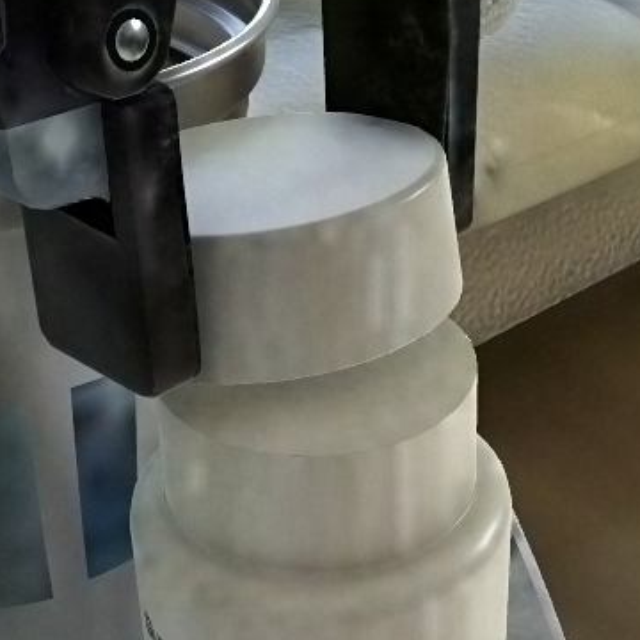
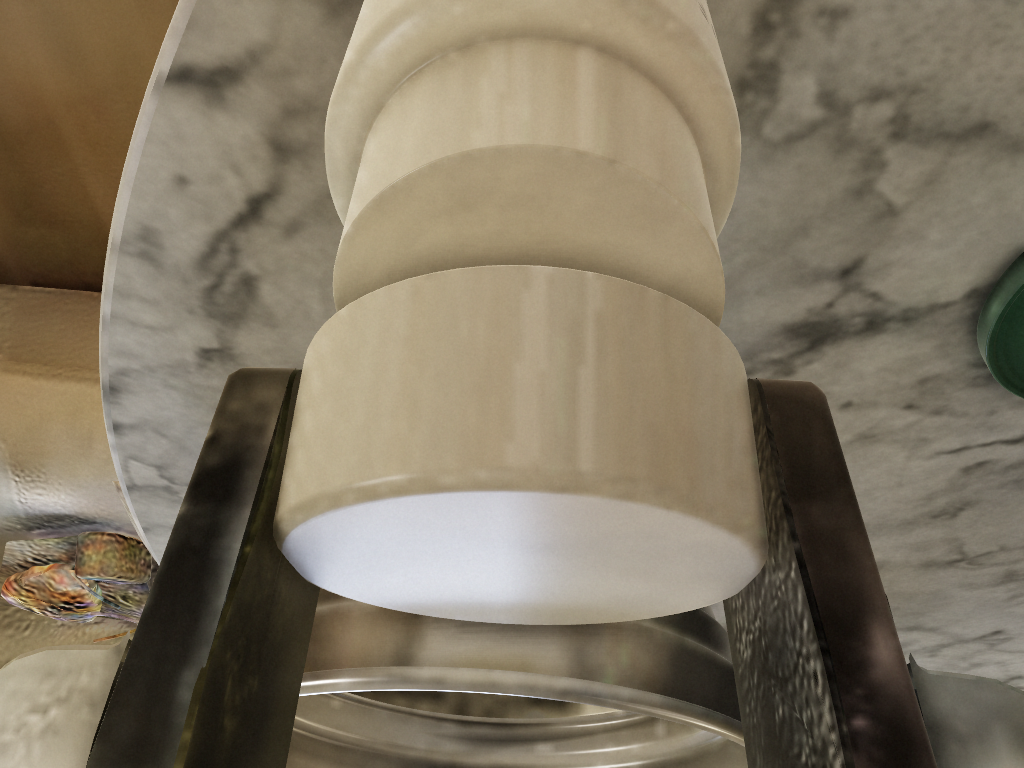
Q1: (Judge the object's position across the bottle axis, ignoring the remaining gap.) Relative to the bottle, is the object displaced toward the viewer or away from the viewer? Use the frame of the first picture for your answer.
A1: Away from the viewer
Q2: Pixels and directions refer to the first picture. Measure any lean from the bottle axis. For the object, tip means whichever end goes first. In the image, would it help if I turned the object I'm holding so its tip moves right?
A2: No
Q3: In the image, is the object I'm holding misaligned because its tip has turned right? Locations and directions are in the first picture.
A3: Yes
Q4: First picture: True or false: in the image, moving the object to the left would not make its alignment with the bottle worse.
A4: False
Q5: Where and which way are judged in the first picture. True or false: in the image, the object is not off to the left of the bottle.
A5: False
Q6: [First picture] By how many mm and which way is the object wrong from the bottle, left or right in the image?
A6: 3.8 mm left
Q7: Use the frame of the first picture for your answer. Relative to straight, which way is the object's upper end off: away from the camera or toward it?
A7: Its upper end is off away from the camera.
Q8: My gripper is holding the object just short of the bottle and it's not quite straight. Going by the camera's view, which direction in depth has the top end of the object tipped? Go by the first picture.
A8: Away from the camera
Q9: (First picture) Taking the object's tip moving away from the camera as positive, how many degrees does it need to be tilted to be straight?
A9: 7.1°
